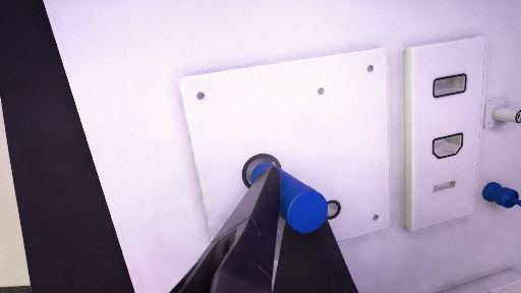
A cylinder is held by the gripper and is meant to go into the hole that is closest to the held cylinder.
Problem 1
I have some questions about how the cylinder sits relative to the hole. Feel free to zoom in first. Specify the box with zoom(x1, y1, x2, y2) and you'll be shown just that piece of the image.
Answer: zoom(210, 150, 340, 280)
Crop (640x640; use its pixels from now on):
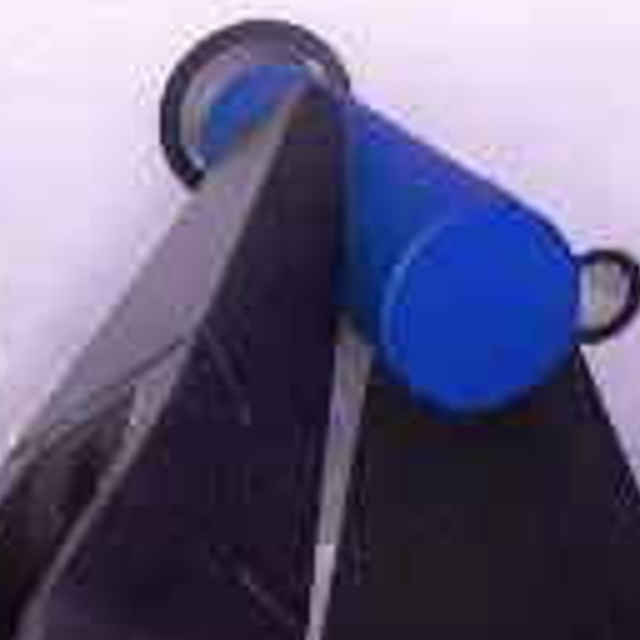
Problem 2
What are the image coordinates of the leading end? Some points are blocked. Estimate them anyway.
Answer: (272, 136)
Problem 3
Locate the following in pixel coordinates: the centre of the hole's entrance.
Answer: (257, 116)
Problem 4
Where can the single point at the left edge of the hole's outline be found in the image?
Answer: (179, 123)
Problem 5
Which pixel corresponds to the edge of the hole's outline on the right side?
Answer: (334, 110)
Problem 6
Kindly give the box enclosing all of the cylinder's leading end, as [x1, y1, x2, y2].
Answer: [198, 61, 344, 211]
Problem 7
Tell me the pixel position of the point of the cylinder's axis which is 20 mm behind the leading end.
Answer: (341, 192)
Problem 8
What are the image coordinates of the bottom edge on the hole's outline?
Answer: (257, 191)
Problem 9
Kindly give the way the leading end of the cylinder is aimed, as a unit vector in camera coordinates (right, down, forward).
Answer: [-0.30, -0.16, 0.94]
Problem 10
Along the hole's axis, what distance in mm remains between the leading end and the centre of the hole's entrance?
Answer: 6.0 mm
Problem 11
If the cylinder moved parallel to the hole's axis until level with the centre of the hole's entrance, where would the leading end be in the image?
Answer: (259, 118)
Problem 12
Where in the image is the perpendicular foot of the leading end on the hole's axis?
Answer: (271, 135)
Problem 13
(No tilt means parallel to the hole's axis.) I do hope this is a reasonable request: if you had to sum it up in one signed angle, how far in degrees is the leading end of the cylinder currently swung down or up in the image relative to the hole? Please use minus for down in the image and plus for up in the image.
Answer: -5°
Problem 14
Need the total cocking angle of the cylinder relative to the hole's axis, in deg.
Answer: 6
